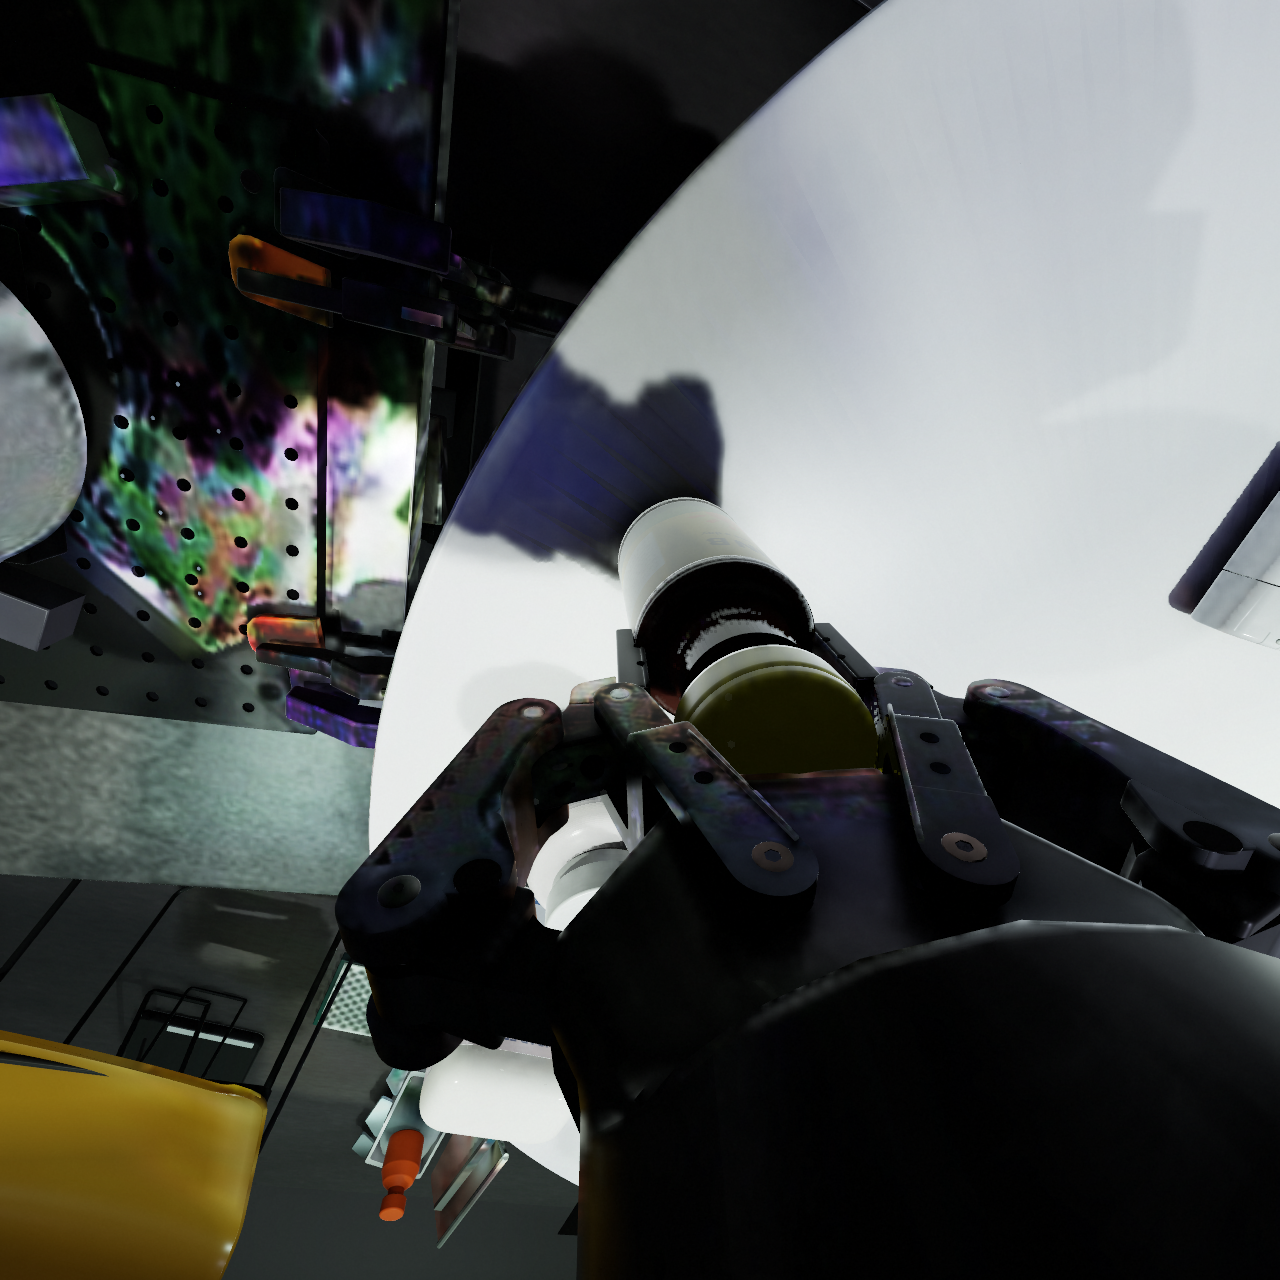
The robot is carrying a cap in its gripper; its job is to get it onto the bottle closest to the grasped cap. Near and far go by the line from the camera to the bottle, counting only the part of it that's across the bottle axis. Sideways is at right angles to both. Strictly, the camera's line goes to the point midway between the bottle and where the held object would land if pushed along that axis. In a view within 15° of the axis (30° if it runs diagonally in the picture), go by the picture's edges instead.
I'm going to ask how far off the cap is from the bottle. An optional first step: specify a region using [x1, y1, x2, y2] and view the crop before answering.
[640, 540, 930, 830]
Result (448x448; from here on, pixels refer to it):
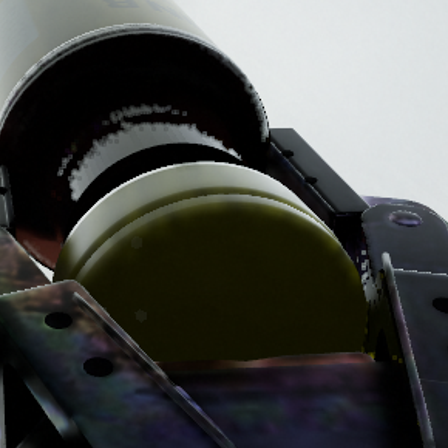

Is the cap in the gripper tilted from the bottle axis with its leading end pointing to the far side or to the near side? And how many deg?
Far side, 3°

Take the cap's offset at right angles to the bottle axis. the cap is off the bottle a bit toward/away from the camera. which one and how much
away, 1.7 mm

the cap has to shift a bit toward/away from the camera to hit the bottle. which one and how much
toward, 1.7 mm
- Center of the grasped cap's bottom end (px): (189, 289)
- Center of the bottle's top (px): (168, 239)
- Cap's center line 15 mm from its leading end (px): (219, 352)
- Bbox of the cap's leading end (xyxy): [50, 161, 326, 402]
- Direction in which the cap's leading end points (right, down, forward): [-0.06, -0.39, 0.92]
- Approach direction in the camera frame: [-0.09, -0.43, 0.90]
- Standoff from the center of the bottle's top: 10.8 mm
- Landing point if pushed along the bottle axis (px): (169, 249)
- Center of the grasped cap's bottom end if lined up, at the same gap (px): (188, 278)
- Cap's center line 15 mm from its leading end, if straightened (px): (222, 356)
